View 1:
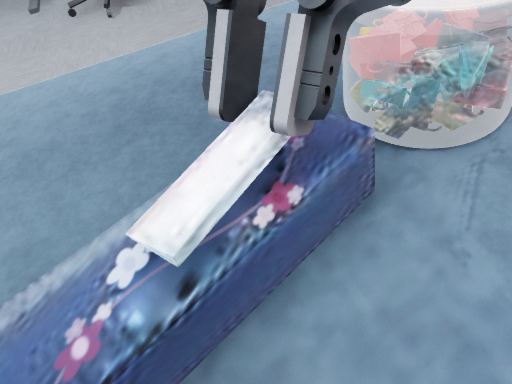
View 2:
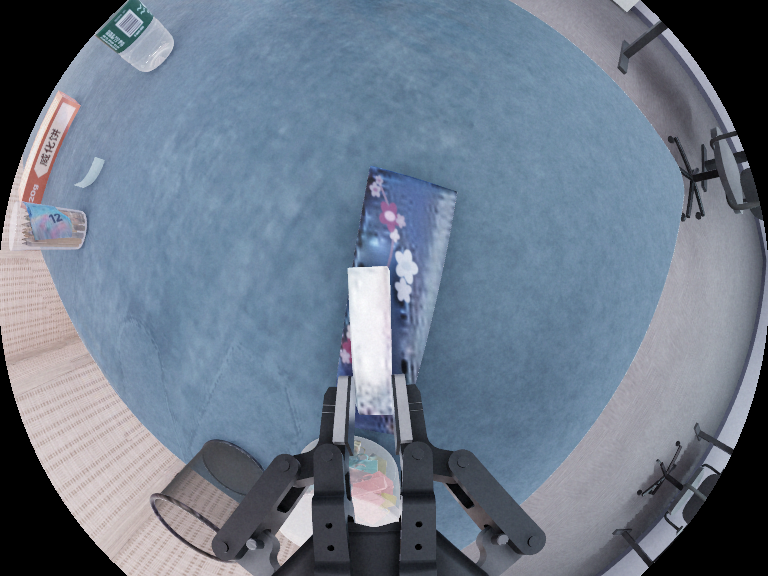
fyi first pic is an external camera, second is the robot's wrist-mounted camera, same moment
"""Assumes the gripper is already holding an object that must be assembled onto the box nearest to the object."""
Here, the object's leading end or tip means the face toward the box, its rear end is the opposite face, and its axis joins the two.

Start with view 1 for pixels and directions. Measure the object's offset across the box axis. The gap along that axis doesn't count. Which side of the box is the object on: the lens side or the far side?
the far side
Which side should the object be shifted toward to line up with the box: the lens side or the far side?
the lens side
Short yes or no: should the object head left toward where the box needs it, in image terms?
Yes
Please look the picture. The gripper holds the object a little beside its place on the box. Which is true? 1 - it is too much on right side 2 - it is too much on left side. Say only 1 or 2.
1
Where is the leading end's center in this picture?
(230, 173)
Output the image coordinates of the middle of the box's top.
(198, 223)
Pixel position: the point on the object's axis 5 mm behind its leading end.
(227, 162)
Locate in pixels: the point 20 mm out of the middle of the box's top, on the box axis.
(183, 185)
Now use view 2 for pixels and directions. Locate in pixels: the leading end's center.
(371, 342)
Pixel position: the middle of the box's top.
(386, 310)
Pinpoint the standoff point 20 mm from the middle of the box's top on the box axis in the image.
(387, 317)
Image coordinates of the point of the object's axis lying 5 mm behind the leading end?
(371, 345)
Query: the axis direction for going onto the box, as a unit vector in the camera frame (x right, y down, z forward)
[-0.01, -0.07, 1.00]
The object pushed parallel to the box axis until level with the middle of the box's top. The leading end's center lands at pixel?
(372, 335)
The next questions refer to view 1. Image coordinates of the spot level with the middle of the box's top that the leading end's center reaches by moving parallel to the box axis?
(239, 204)
